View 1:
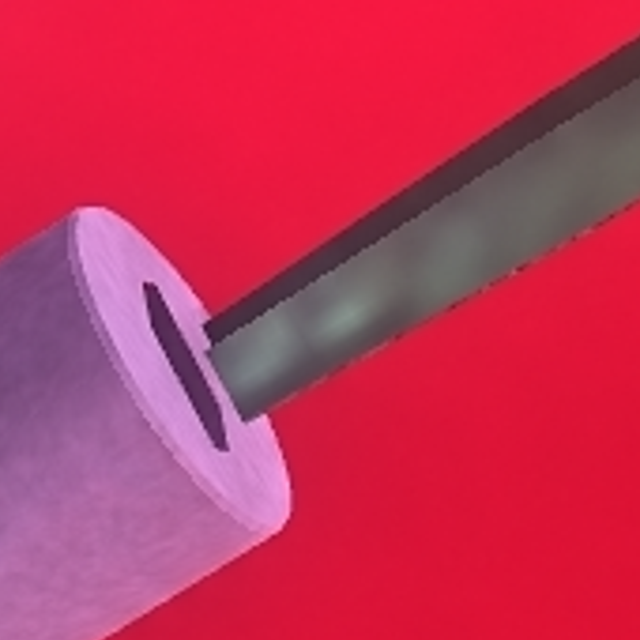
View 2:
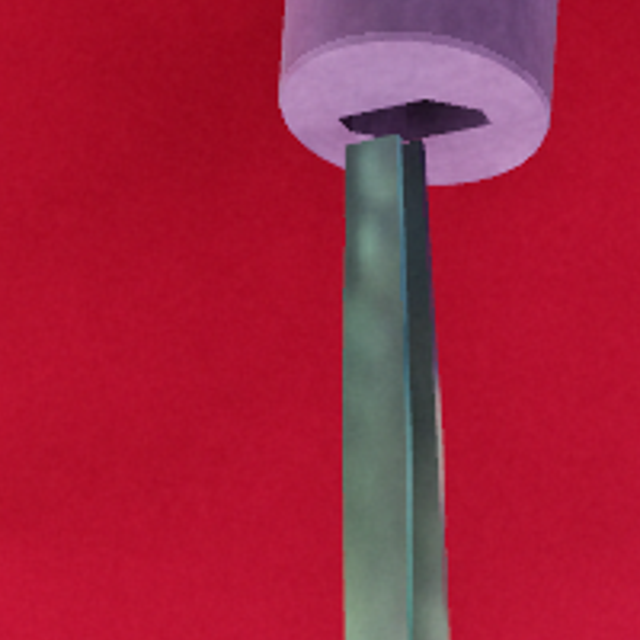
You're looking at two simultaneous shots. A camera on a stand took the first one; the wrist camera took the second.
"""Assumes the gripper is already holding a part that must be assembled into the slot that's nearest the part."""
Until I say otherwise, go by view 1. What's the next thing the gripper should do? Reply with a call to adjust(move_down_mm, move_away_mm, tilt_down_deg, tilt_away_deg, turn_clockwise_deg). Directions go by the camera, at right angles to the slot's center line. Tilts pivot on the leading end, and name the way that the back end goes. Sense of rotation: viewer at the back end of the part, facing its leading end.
adjust(-1.7, 1.8, 0, -8, 0)
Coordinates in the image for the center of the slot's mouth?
[185, 366]
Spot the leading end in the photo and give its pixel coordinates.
[219, 377]
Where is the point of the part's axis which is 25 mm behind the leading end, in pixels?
[569, 162]
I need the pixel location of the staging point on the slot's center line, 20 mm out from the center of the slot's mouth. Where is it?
[456, 197]
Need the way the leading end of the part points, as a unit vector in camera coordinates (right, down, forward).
[-0.85, 0.51, 0.12]
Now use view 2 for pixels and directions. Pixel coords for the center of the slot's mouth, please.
[414, 121]
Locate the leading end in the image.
[384, 140]
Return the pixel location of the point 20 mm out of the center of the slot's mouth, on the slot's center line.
[398, 353]
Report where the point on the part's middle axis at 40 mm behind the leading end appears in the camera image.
[395, 612]
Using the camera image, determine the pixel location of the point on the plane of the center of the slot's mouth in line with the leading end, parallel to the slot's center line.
[386, 118]
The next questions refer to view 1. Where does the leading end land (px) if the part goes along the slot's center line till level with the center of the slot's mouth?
[193, 393]
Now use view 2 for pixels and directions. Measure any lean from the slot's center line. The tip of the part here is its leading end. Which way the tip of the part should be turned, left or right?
It should be turned to the right.
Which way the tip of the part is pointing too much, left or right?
It points too much to the left.
